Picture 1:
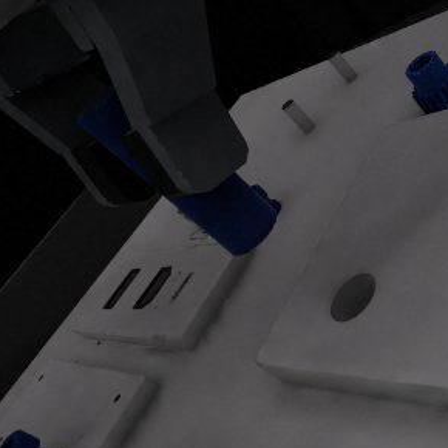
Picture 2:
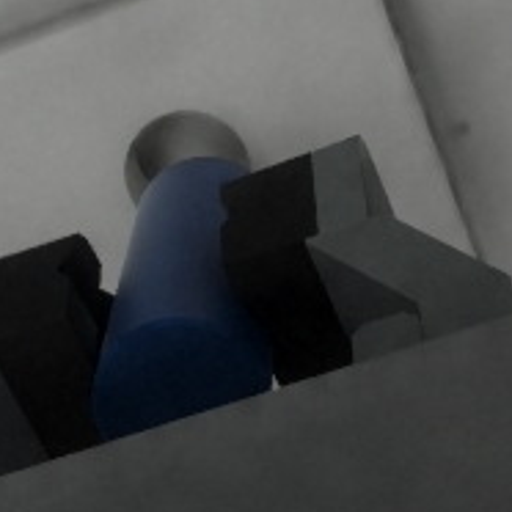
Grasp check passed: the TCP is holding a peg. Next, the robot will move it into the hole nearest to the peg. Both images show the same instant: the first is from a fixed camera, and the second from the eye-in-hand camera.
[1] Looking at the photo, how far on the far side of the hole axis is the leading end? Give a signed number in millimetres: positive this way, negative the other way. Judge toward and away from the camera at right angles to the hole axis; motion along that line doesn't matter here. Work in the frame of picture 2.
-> -4.9

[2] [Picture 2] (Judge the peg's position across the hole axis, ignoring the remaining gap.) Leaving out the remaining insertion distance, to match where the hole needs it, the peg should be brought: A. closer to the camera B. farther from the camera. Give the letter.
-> B

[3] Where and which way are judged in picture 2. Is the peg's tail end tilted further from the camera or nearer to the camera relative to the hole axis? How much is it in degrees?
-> 1° further

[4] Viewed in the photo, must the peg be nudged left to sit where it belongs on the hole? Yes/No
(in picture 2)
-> Yes

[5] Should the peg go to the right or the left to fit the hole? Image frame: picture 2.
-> It should go to the left.
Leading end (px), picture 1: [254, 232]
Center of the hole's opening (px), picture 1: [352, 296]
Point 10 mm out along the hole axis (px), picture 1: [331, 277]
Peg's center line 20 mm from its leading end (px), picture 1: [200, 183]
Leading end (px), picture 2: [207, 222]
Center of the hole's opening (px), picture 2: [188, 172]
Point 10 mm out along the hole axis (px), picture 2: [183, 194]
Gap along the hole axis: 35.0 mm
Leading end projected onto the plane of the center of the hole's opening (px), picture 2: [219, 142]
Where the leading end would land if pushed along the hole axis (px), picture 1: [336, 303]

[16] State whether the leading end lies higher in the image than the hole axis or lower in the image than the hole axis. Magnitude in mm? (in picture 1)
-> 4.6 mm lower
